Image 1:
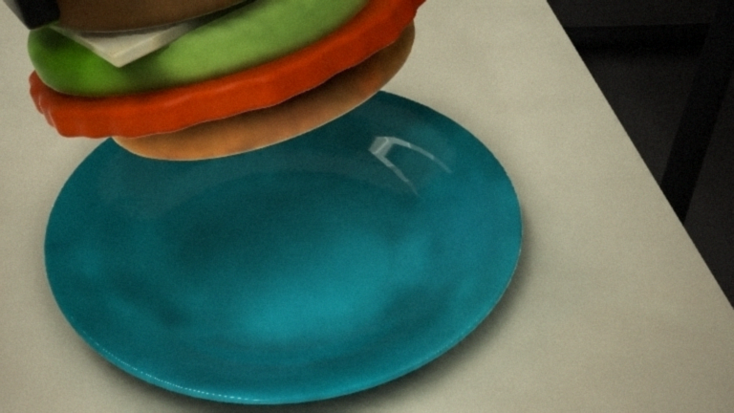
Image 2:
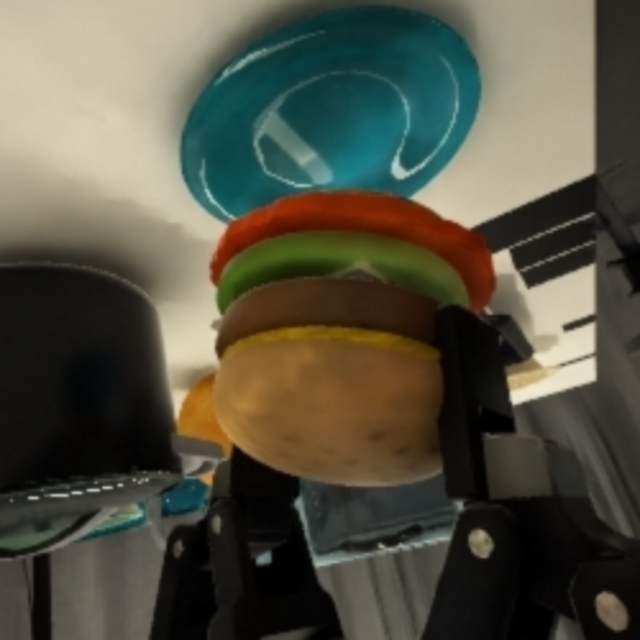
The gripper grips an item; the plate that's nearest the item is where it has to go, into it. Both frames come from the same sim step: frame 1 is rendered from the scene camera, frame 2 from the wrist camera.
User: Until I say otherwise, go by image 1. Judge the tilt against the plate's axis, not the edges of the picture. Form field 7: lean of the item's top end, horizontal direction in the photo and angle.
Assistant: Left, 17°
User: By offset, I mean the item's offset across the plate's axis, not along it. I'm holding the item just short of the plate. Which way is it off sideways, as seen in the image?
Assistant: Left.
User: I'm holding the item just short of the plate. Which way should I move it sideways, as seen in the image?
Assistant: Right.
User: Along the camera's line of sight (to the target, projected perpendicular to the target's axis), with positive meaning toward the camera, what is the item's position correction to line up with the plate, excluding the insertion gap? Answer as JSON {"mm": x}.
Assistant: {"mm": -0.8}
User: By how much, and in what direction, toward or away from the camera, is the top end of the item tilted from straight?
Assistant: 12° away from the camera
